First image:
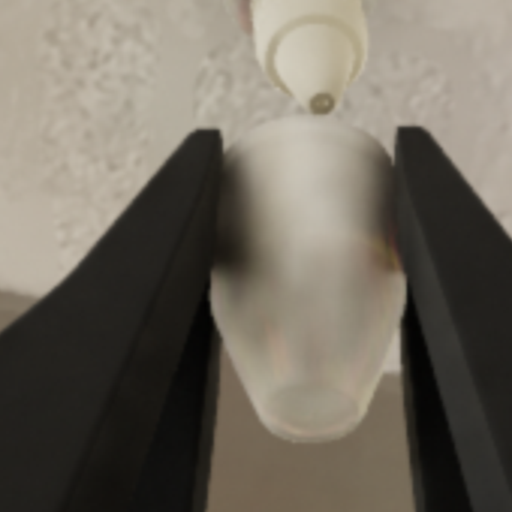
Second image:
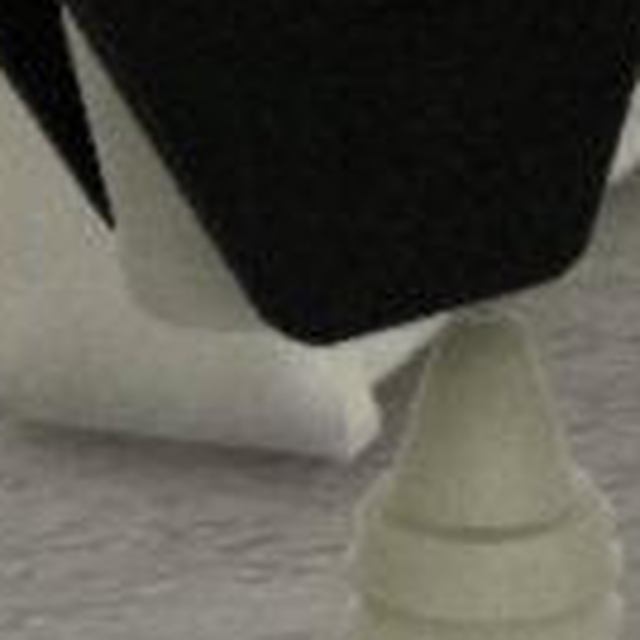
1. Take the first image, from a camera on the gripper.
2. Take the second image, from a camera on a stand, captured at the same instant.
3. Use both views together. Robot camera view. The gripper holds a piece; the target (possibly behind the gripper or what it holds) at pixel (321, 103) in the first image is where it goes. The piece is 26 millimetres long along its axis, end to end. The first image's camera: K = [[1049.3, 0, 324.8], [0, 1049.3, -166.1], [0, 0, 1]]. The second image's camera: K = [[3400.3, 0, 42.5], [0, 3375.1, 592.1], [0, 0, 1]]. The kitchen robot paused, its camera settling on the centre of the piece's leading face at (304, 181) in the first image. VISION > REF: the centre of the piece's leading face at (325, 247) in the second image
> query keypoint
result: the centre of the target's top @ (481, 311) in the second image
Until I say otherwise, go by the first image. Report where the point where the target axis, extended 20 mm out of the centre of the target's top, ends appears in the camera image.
(335, 229)
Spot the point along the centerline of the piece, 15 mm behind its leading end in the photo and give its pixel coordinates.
(309, 304)
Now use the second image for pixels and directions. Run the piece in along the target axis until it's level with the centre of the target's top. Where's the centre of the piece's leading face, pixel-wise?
(328, 322)
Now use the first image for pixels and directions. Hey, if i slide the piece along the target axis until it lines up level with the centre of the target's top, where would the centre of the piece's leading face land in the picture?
(303, 159)
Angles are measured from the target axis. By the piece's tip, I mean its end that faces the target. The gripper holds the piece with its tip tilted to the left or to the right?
The tip is tilted to the right.
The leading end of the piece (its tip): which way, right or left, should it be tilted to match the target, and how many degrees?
Left, 2.0°
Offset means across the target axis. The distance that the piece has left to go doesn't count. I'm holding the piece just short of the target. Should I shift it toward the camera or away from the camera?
I should shift it toward the camera.
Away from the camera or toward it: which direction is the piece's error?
Away from the camera.
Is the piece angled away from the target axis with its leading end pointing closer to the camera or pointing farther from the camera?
Closer
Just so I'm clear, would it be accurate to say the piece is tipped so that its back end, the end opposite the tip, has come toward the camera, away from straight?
No
